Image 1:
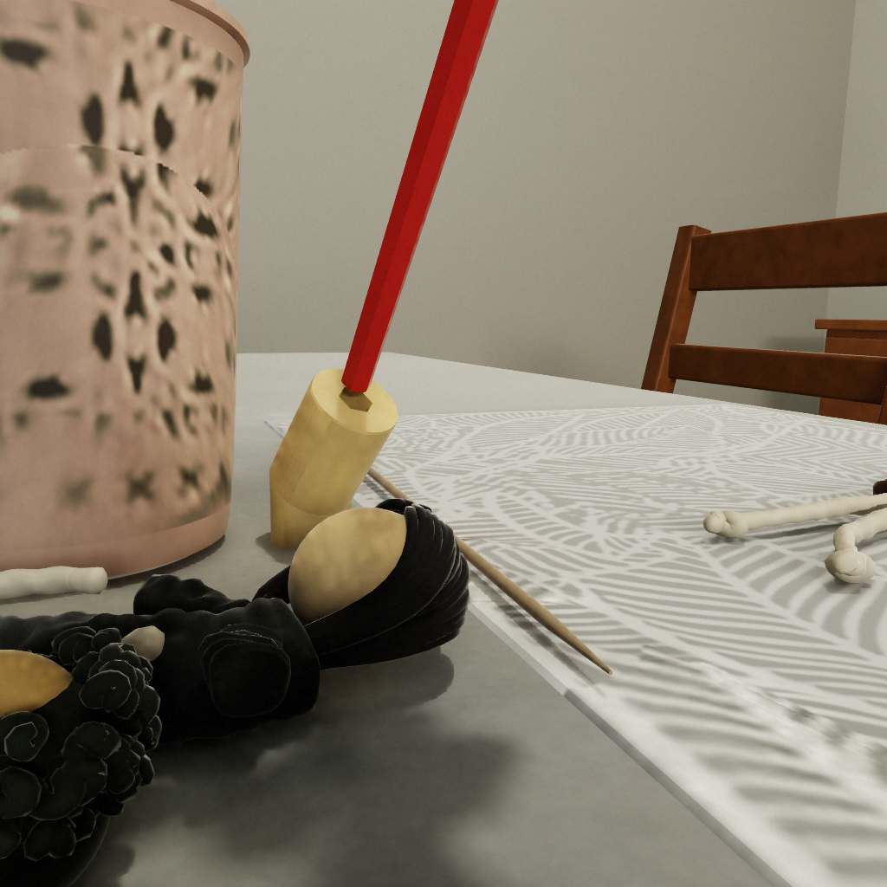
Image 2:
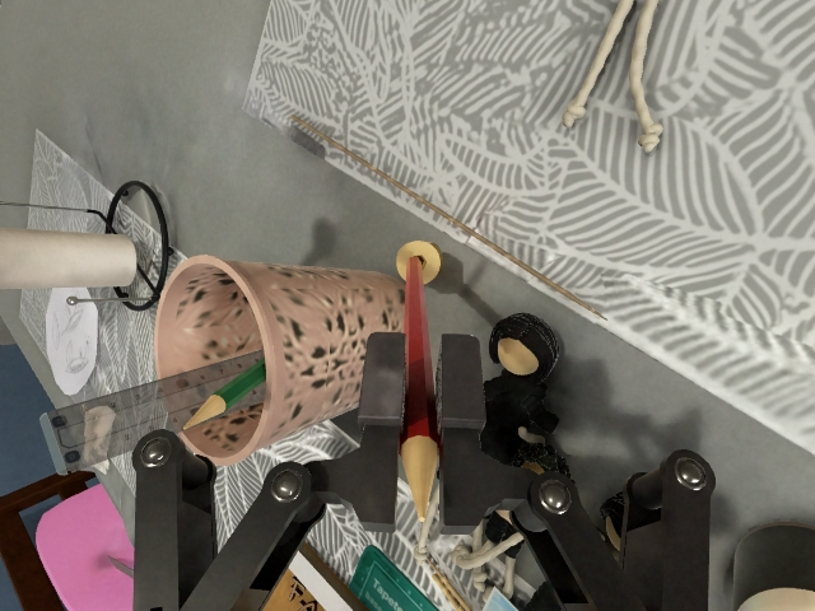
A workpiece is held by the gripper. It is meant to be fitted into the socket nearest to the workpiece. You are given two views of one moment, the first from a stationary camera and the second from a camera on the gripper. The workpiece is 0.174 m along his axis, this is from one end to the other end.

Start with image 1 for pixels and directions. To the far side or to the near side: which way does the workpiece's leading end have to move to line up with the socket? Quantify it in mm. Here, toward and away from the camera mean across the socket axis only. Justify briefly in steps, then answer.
Leading end at [355, 384], socket at [355, 399]
Gap along the axis ≈ 2.7 mm
Pushed straight in, it lands at [351, 392]
Its miss has a component of 3.9 px to the far side
Scale that way ≈ 2.35 px/mm
Offset = 3.9 / 2.35 = 1.7 mm
Final answer: near side, 1.7 mm
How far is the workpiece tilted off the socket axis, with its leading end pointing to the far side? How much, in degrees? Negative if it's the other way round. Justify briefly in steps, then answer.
If it were straight, the workpiece would be seen about 57° from end-on
It's seen about 50° from end-on
Its back end leans 57 - 50 = 7° to the near side, so its leading end points to the far side
Final answer: +7
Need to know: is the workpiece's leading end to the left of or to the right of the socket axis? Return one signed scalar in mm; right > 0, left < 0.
-1.8
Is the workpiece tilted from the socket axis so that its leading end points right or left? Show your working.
Leading end at [355, 384]
50 mm back along its center line: [414, 196]
If it were straight, that would be at [452, 201]
The difference has a component of 34.7 px left
At about 5.1 px/mm, that's 34.7 / 5.1 = 6.8 mm
Its back end leans asin(6.8 / 50) = 8° that way, so its leading end points right
Final answer: right
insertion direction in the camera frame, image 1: [-0.45, 0.70, 0.56]
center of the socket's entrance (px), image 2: [418, 263]
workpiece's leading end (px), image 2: [413, 262]
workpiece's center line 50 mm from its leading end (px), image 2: [414, 289]
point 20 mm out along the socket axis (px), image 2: [420, 264]
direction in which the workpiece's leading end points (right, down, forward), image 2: [0.01, -0.30, 0.95]
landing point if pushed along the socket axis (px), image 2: [413, 262]
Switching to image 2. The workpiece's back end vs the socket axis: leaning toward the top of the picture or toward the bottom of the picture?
down
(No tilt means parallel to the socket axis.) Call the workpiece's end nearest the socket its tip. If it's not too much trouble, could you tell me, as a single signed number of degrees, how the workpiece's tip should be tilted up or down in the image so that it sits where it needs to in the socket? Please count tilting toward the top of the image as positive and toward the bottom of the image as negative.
-10°
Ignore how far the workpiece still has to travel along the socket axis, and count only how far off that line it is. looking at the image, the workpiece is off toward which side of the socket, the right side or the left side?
the left side
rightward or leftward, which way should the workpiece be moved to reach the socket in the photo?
rightward
